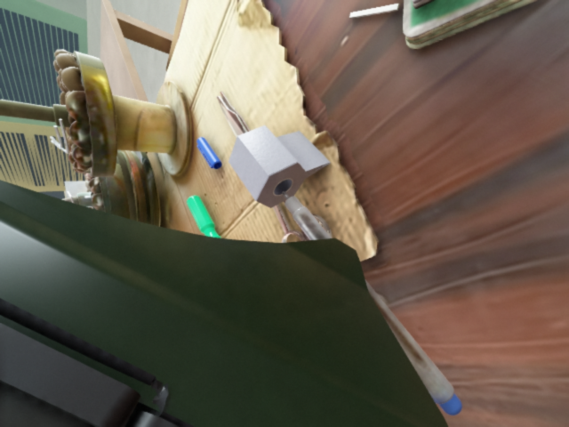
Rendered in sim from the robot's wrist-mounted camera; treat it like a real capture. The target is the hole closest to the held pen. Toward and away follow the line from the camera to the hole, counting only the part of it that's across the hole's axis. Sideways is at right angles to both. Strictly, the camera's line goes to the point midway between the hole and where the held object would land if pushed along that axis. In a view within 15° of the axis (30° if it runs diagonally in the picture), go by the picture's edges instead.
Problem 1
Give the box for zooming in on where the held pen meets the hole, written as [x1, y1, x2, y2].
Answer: [230, 140, 330, 240]
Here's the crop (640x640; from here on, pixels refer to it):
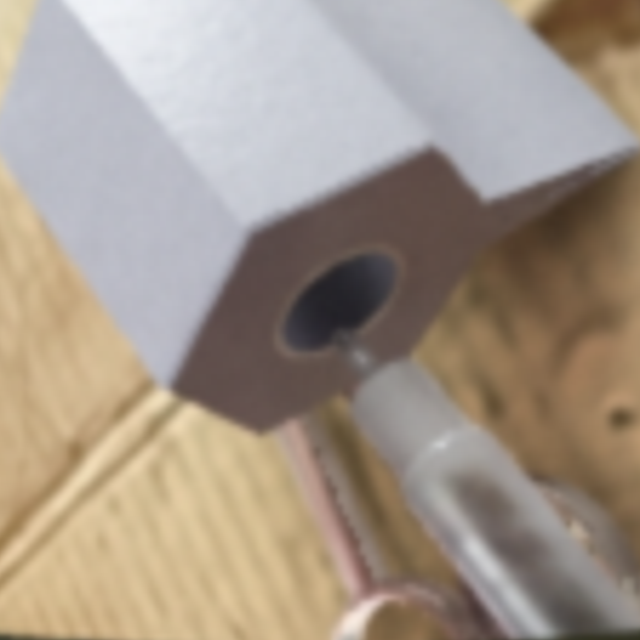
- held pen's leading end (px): (337, 331)
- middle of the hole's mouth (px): (340, 303)
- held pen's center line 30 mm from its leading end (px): (536, 580)
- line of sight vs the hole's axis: 60°
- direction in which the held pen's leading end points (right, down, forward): [-0.55, -0.73, 0.41]
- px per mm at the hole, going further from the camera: 5.2
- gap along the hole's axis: 4.6 mm
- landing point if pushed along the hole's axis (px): (310, 297)

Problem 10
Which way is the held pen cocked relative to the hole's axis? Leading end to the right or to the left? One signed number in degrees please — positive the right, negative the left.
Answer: 0

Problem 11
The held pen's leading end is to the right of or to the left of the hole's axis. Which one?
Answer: left

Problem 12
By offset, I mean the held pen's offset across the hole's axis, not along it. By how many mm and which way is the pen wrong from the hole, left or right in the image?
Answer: 1.8 mm left

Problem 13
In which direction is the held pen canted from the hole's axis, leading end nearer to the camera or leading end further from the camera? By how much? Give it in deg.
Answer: 0°

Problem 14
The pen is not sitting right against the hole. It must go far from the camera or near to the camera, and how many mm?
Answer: Far from the camera, by 4.4 mm.
